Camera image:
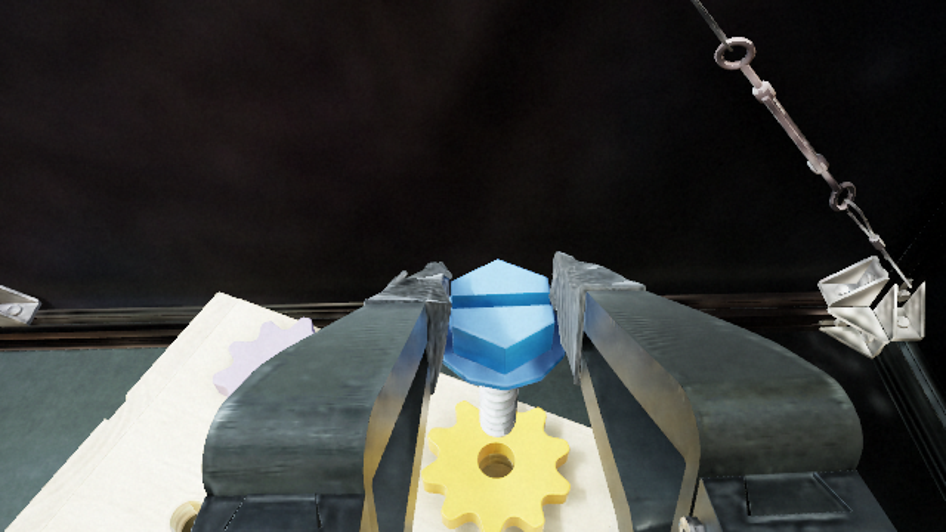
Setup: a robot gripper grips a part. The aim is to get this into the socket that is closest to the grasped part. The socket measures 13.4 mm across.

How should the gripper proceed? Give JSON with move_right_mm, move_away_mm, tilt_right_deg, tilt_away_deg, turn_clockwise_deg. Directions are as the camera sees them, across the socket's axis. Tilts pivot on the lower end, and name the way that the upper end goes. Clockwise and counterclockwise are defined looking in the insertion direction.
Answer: {"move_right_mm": 0.0, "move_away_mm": 4.2, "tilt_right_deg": 1, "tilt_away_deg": -1, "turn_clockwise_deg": 0}
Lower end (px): (498, 420)
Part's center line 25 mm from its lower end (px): (499, 376)
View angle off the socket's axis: 24°
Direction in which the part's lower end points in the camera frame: [0.02, 0.67, 0.74]
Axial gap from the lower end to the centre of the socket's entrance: 37 mm
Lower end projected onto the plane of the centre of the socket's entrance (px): (495, 471)
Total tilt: 1°
